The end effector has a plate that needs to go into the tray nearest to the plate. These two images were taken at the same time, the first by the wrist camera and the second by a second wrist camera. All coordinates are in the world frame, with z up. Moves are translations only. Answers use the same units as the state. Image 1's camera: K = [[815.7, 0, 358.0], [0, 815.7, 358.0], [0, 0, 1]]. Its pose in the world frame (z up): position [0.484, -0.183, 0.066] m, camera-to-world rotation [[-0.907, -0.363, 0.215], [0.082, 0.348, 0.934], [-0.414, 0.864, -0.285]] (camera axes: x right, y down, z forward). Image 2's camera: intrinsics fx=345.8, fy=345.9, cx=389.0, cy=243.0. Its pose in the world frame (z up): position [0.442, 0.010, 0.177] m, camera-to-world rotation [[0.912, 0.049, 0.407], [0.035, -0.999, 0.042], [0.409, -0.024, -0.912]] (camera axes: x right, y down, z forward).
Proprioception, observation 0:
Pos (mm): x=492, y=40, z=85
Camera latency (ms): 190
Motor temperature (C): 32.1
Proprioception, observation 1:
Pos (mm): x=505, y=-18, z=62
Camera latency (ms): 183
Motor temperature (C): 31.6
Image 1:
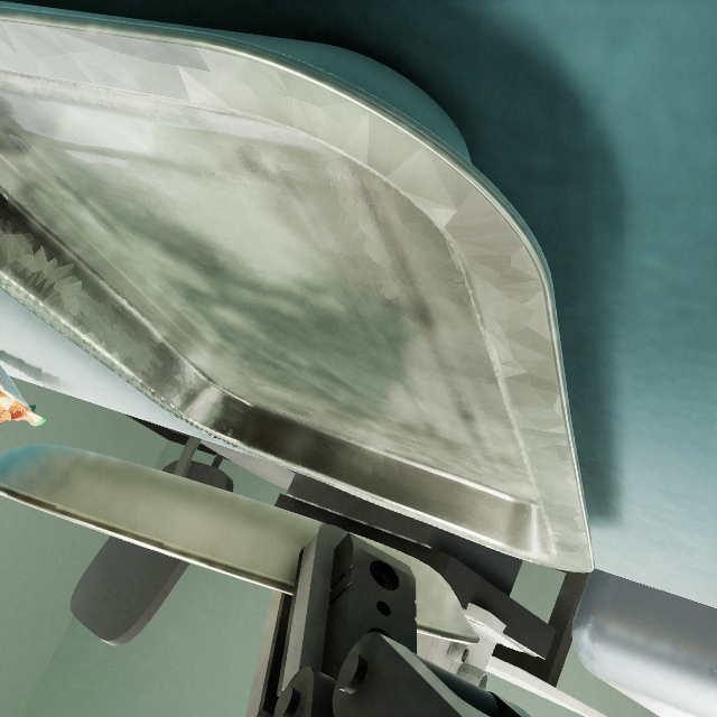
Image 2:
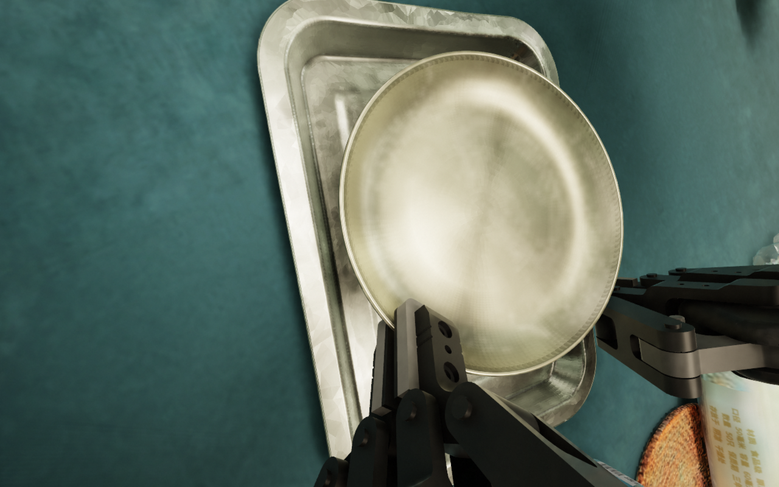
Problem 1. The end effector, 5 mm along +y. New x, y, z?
x=505, y=-13, z=62

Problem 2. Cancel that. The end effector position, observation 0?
x=492, y=40, z=85

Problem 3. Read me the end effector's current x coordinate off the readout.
505
